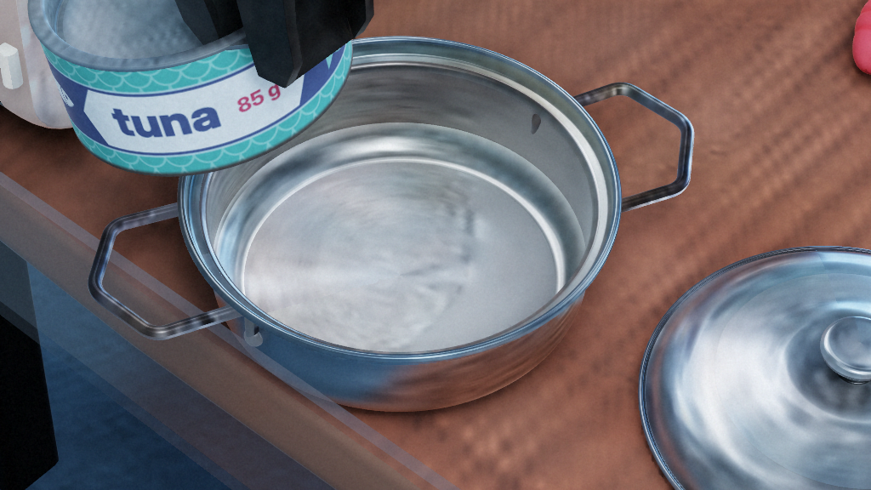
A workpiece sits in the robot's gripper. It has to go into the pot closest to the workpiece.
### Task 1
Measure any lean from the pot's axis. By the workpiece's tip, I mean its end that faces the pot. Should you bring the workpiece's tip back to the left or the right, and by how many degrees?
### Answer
The left, 12°
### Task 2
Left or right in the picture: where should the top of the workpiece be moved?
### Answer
Right
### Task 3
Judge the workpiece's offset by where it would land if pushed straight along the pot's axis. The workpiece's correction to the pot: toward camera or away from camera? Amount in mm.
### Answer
Toward camera, 11.1 mm.
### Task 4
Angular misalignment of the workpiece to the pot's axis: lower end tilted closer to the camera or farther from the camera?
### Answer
closer
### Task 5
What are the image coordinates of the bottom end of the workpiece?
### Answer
x=212, y=81
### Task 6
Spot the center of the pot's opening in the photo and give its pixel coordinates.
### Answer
x=399, y=187
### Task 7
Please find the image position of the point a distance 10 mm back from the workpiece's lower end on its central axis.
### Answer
x=200, y=47
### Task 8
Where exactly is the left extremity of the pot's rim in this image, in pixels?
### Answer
x=184, y=194
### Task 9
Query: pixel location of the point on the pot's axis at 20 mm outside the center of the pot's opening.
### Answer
x=400, y=126
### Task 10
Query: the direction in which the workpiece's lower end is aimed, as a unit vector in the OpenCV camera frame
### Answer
[0.21, 0.72, 0.67]
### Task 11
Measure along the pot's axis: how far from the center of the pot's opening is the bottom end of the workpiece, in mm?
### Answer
24.7 mm
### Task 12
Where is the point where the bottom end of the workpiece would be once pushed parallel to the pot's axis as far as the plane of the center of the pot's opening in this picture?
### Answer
x=218, y=158
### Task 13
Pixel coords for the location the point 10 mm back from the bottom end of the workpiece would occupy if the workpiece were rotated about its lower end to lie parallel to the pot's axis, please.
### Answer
x=210, y=49
